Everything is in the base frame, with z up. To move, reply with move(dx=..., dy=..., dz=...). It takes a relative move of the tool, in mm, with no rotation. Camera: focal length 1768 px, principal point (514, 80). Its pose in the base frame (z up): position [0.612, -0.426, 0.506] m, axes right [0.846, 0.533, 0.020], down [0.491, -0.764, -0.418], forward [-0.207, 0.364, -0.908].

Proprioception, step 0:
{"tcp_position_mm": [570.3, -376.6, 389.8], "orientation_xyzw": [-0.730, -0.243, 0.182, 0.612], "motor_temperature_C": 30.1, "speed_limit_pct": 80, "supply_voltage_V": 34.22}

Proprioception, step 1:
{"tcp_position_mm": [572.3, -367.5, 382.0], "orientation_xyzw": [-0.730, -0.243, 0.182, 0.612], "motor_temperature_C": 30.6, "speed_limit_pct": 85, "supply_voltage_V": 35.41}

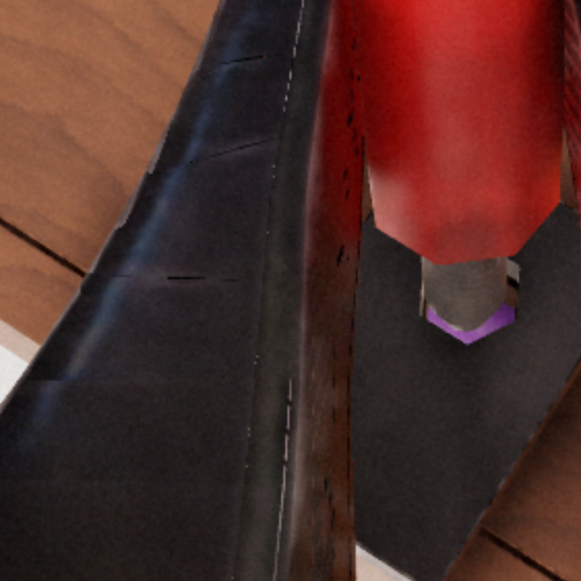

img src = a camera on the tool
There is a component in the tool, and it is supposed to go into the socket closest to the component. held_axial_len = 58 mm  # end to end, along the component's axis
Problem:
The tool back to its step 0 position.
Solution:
move(dx=-2.0, dy=-9.1, dz=7.8)
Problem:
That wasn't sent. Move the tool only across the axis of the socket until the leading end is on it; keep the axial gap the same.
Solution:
move(dx=-1.3, dy=2.8, dz=0.0)
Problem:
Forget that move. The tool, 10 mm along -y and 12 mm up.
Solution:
move(dx=0.0, dy=-10.0, dz=12.0)
